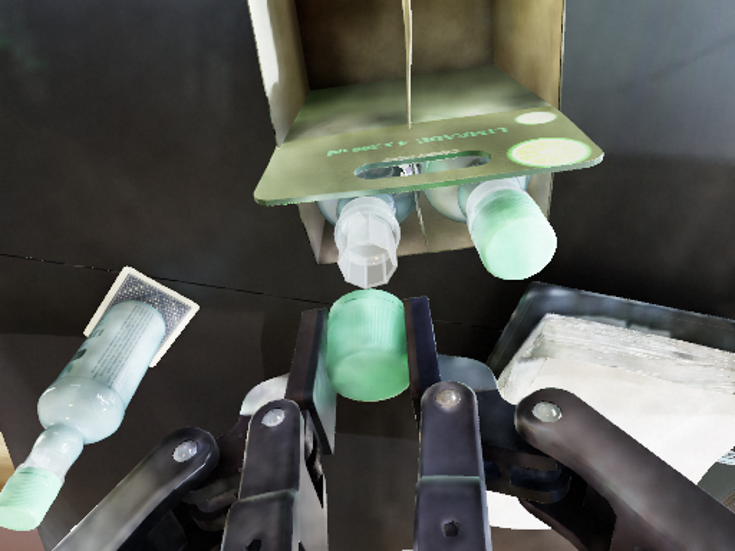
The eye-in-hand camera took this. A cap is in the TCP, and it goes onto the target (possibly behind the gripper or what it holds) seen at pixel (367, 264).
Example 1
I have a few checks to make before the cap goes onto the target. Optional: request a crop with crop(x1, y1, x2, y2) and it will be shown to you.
crop(280, 220, 480, 420)
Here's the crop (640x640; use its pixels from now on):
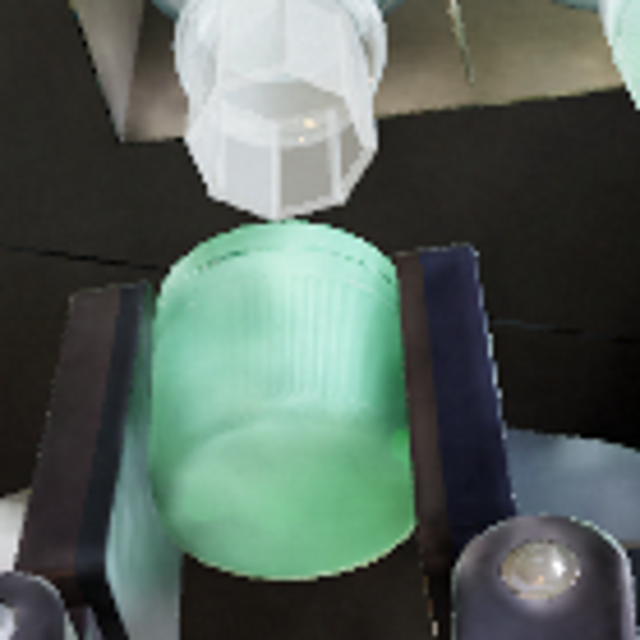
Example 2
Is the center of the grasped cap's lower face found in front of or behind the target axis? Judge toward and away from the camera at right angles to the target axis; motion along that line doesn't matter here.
Behind
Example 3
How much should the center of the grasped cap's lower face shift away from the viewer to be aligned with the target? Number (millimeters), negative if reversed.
-5.6
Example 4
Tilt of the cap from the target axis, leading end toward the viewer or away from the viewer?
Toward
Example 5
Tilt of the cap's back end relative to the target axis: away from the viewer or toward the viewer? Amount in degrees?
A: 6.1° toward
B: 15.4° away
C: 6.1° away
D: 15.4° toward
C
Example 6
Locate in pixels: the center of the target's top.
(281, 144)
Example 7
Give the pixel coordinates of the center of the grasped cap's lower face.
(283, 314)
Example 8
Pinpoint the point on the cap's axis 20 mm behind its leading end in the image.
(290, 476)
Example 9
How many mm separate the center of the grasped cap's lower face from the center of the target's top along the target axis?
22.5 mm
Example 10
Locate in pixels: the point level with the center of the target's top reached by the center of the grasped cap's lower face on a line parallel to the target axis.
(281, 186)
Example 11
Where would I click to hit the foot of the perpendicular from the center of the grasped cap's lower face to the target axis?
(283, 269)
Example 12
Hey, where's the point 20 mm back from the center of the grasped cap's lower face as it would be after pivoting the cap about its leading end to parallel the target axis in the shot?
(285, 460)
